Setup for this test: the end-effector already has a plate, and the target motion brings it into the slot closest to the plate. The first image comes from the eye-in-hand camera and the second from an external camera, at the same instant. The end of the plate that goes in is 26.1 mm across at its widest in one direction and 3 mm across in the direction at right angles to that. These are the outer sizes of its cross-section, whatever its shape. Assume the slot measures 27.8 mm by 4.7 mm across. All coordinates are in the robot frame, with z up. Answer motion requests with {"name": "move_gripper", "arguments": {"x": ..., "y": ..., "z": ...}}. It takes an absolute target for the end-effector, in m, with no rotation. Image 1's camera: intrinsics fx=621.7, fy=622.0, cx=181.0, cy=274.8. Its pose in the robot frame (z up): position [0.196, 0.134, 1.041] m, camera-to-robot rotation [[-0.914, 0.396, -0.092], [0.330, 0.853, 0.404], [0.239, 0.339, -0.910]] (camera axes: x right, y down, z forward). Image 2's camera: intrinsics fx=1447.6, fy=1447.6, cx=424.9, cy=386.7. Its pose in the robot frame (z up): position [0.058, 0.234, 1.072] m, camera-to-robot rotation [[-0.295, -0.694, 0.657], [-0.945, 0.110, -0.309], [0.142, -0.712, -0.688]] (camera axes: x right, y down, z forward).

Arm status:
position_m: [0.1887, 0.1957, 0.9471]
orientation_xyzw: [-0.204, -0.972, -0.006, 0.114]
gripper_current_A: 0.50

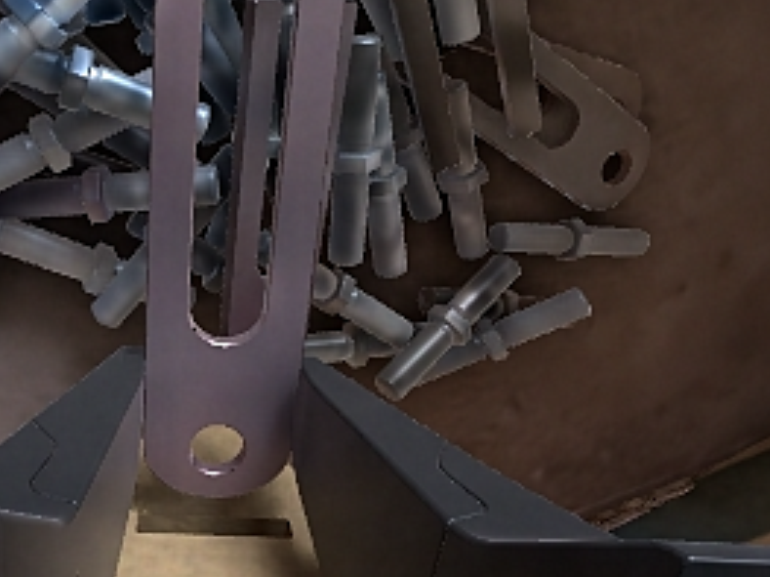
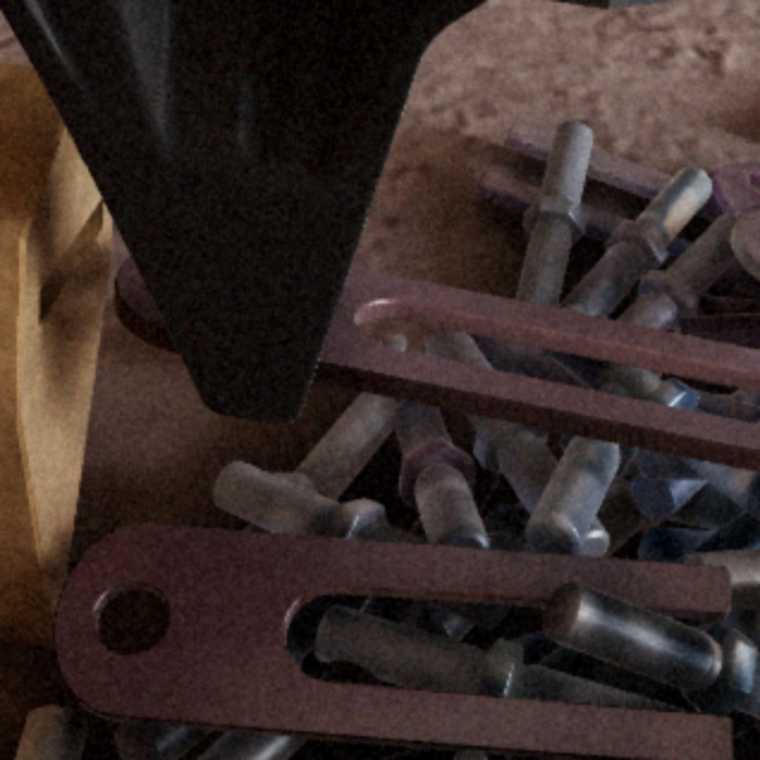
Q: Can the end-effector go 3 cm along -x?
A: {"name": "move_gripper", "arguments": {"x": 0.1587, "y": 0.1957, "z": 0.9471}}

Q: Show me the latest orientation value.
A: [-0.204, -0.972, -0.006, 0.114]
